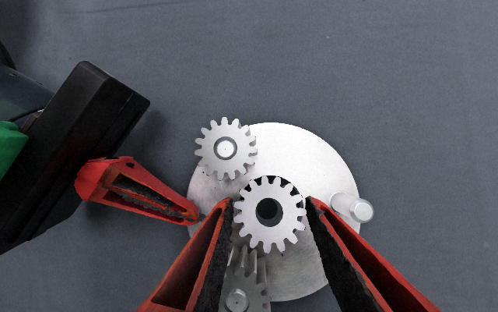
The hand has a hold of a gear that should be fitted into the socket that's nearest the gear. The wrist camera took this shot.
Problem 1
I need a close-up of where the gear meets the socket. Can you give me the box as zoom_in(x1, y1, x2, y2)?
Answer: zoom_in(190, 150, 340, 300)
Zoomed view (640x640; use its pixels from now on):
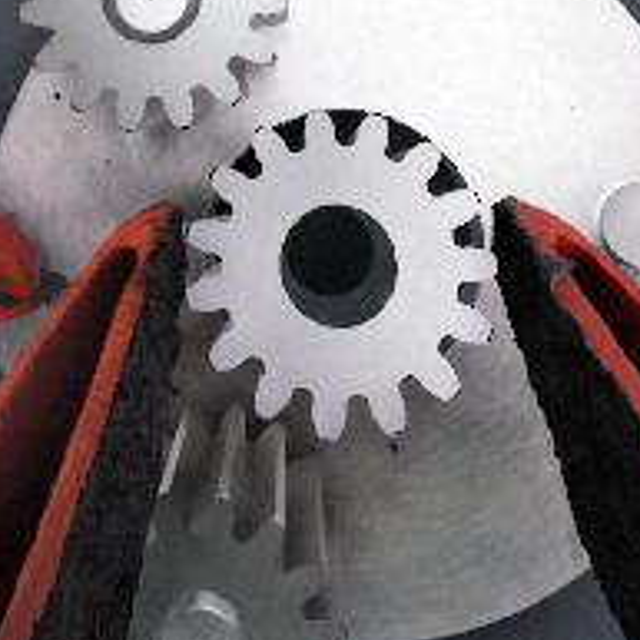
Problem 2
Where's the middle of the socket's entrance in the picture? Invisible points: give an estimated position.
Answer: [343, 247]
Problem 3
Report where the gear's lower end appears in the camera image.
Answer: [329, 249]
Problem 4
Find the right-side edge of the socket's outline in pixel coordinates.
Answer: [483, 249]
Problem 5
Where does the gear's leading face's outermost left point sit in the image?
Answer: [206, 247]
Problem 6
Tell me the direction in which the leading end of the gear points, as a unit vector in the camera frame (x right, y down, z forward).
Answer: [0.07, 0.26, 0.96]
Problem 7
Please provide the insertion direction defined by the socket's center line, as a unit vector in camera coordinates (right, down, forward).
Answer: [0.05, 0.08, 1.00]
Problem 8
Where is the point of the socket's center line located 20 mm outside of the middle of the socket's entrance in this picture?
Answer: [354, 282]
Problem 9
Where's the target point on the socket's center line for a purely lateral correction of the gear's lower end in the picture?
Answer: [347, 260]
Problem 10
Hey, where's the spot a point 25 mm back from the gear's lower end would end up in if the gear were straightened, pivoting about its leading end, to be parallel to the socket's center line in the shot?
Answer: [341, 300]
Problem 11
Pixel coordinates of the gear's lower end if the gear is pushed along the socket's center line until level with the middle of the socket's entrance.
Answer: [326, 236]
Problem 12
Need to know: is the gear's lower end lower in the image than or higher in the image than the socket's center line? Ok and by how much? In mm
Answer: Higher, 1.9 mm
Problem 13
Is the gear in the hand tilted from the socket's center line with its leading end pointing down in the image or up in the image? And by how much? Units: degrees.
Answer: Down, 10°
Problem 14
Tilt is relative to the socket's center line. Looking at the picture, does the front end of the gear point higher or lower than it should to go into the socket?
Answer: lower
